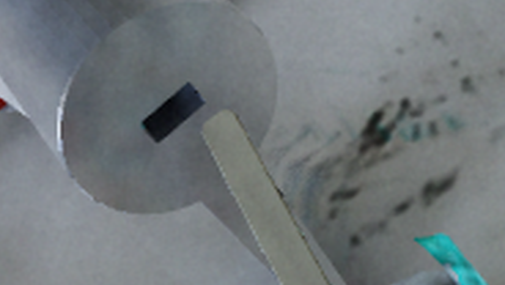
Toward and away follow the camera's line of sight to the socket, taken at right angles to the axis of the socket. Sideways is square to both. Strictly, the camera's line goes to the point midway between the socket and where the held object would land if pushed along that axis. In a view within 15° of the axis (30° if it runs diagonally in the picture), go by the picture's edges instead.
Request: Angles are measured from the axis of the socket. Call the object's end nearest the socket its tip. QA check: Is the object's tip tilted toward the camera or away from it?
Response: The tip is tilted 11.6° toward the camera.

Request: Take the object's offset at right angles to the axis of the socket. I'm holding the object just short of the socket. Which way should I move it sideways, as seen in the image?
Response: Left.

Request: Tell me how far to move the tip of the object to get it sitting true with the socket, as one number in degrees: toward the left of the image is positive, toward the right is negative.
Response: 11.4°

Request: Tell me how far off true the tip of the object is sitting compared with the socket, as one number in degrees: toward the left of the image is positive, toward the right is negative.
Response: -11.4°

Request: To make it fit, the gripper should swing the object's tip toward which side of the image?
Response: Left

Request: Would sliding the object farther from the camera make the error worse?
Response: Yes

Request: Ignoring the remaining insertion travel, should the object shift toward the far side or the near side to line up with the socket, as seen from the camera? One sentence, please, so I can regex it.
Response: It should shift toward the near side.

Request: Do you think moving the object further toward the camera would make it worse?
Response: No
